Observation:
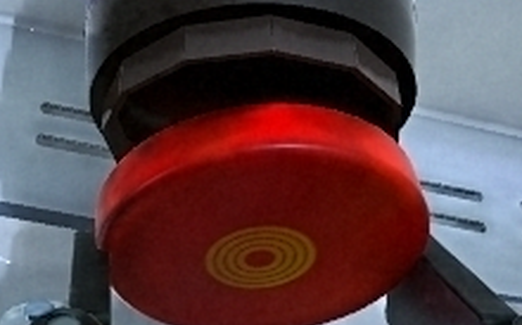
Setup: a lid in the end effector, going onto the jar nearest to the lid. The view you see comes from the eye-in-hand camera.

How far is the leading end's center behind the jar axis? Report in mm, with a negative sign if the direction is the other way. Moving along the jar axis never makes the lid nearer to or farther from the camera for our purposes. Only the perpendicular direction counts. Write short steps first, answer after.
Leading end at (251, 213), jar at (246, 141)
Gap along the axis ≈ 8.8 mm
Pushed straight on, it lands at (249, 175)
Its miss has a component of 34.1 px away from the viewer
Scale that way ≈ 2.48 px/mm
Offset = 34.1 / 2.48 = 13.8 mm
Answer: +13.8

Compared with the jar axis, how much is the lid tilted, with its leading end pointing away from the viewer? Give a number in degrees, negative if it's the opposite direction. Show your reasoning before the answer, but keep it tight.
If it were straight, the lid would be seen about 64° from end-on
It's seen about 53° from end-on
Its rear end leans 64 - 53 = 11° toward the viewer, so its leading end points away from the viewer
Answer: +11

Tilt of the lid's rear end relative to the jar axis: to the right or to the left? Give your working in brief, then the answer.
Leading end at (251, 213)
10 mm back along its center line: (259, 254)
If it were straight, that would be at (253, 259)
The difference has a component of 6.2 px to the right
At about 5.23 px/mm, that's 6.2 / 5.23 = 1.2 mm
Its rear end leans asin(1.2 / 10) = 7° that way, so its leading end points to the left
Answer: Right
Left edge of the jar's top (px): (104, 145)
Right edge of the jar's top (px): (403, 137)
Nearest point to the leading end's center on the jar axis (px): (248, 181)
